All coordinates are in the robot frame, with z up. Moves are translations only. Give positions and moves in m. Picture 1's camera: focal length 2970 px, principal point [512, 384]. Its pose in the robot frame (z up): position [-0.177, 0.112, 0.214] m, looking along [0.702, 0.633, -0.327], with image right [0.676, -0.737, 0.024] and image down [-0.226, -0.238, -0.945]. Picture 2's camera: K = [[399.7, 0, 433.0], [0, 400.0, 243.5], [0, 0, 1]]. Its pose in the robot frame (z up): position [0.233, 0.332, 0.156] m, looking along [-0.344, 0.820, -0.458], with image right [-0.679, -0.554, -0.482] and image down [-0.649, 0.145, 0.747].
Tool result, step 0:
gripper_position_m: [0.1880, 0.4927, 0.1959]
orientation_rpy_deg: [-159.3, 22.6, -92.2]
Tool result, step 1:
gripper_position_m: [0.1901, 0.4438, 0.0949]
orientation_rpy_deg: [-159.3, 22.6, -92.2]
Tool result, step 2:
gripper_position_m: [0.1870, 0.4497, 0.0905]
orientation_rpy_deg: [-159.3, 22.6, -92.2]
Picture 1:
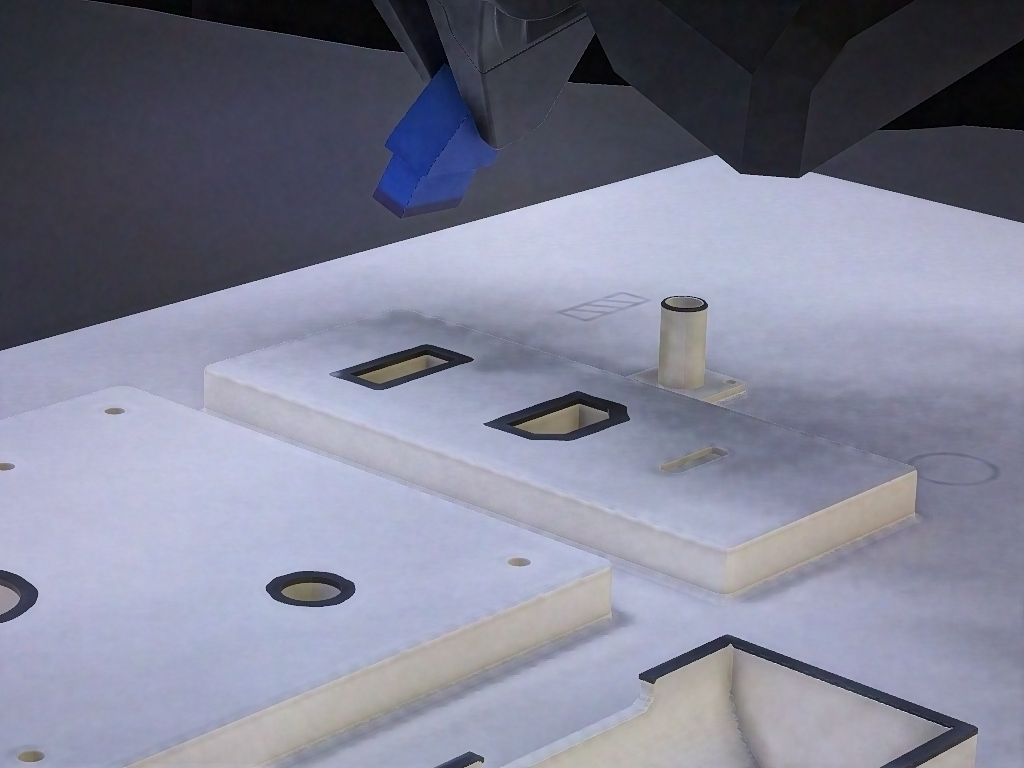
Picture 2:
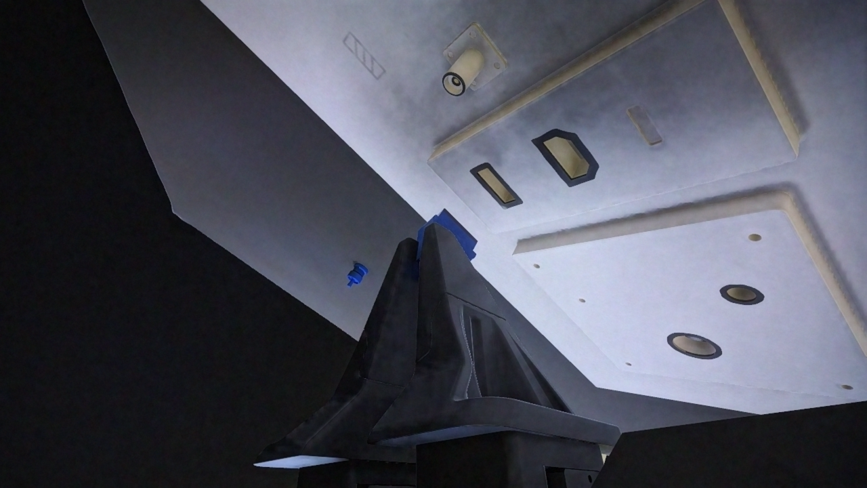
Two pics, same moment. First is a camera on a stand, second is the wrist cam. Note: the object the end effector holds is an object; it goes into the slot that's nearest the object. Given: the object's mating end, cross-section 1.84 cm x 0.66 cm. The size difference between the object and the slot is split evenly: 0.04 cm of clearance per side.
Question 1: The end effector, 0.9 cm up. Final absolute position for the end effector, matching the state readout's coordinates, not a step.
[0.1870, 0.4497, 0.0995]
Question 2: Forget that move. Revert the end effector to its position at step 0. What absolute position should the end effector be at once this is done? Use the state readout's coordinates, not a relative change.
[0.1880, 0.4927, 0.1959]
